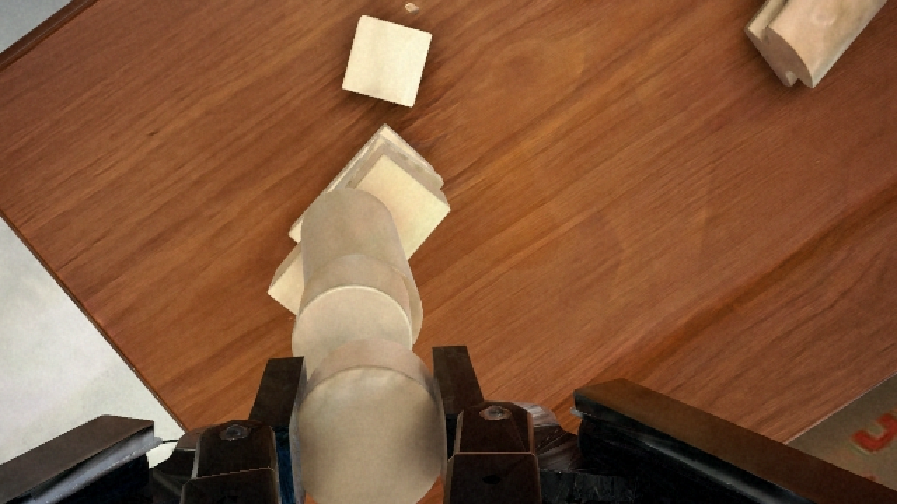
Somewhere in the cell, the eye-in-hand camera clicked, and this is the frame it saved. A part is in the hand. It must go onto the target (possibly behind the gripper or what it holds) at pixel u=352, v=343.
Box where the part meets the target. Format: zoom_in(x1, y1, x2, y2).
zoom_in(190, 194, 500, 504)
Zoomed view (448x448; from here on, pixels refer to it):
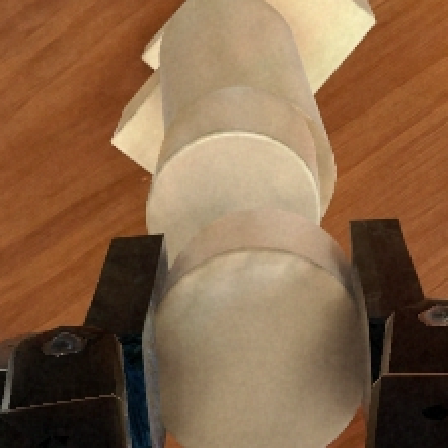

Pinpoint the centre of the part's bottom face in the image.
(261, 303)

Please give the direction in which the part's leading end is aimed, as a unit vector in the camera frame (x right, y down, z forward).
[-0.08, -0.07, 0.99]

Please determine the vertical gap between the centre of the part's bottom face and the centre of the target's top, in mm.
21.5

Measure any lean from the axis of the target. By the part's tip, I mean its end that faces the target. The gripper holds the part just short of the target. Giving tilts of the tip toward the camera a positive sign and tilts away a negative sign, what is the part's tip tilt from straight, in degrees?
-9.8°

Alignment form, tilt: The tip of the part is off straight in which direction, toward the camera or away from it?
The tip is off straight by 9.8° away from the camera.

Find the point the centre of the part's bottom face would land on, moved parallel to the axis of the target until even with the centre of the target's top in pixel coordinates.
(262, 250)

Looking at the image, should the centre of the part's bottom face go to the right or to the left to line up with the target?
Left

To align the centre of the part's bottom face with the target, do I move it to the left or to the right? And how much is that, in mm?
5.0 mm left

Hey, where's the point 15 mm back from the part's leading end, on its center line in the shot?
(260, 329)

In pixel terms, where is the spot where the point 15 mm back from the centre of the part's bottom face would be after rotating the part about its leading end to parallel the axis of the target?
(261, 347)

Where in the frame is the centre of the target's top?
(233, 215)

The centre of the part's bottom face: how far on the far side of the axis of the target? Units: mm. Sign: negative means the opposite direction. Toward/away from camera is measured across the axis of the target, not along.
+6.0

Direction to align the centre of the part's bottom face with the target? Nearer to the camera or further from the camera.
Nearer

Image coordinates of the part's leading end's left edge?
(163, 300)
